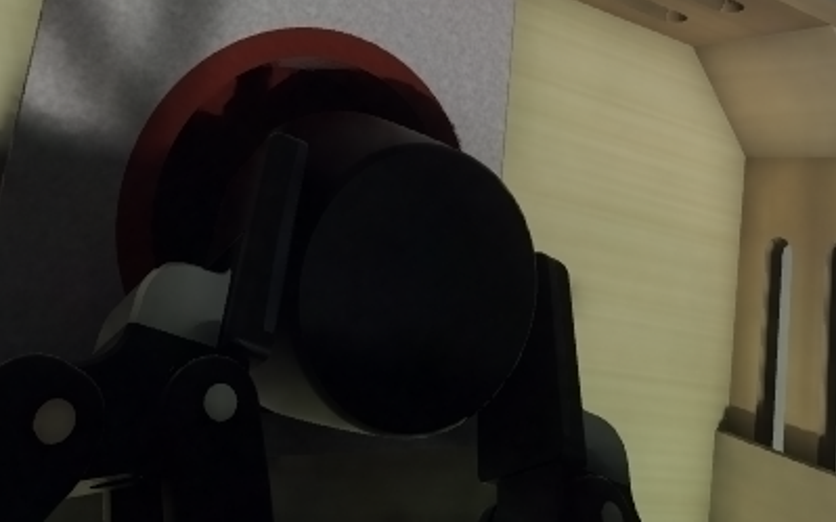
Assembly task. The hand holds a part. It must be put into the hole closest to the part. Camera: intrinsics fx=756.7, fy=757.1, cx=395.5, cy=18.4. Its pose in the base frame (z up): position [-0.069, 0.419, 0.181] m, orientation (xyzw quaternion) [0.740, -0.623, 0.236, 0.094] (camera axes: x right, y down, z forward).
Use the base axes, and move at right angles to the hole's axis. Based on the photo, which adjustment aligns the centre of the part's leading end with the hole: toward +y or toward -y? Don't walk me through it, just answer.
+y
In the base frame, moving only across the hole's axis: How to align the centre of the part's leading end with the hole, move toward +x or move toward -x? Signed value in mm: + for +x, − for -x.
8.8
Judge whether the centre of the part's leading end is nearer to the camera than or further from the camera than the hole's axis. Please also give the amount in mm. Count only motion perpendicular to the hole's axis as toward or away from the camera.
Further, 7.6 mm
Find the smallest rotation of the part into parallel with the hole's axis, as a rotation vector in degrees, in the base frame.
[1, 0, 0]
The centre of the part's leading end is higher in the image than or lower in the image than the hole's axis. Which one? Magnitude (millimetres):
Lower, 7.9 mm
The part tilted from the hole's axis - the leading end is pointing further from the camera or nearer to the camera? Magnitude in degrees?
Further, 1°
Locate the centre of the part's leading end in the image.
[339, 258]
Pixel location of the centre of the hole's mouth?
[313, 212]
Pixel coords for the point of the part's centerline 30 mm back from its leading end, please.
[404, 279]
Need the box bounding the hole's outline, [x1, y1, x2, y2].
[152, 57, 445, 377]
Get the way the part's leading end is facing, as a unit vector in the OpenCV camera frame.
[-0.45, 0.15, 0.88]
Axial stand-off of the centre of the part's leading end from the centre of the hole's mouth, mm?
1.8 mm
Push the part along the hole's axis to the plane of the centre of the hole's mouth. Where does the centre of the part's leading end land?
[335, 257]
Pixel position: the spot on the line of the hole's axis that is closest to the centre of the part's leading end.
[316, 212]
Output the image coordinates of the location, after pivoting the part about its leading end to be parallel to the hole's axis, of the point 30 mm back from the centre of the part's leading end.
[407, 279]
